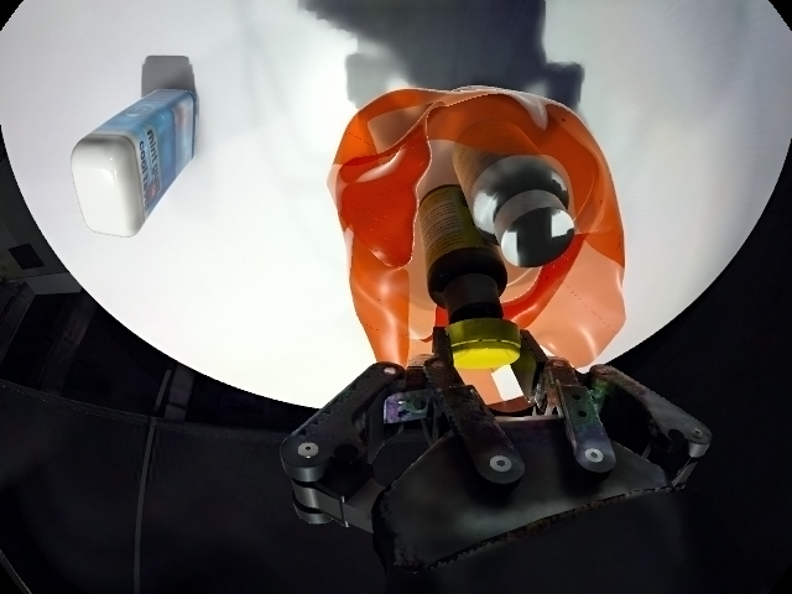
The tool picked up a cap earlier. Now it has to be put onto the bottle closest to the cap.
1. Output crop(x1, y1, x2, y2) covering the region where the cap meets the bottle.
crop(400, 230, 550, 380)
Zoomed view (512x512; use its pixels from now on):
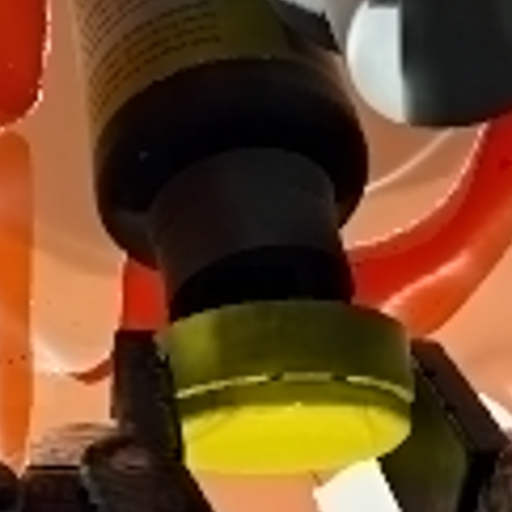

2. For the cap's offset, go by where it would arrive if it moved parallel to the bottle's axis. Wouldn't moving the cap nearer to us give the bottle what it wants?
No

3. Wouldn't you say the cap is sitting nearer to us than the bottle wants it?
Yes

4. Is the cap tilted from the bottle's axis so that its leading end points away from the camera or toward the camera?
toward
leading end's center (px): (277,348)
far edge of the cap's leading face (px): (289,386)
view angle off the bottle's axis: 56 degrees
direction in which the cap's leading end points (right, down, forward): [0.05, -0.90, 0.43]
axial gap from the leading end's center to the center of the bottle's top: 13.5 mm
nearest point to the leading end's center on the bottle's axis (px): (277,375)
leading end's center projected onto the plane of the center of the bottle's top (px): (261,277)
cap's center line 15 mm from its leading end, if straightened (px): (296,435)
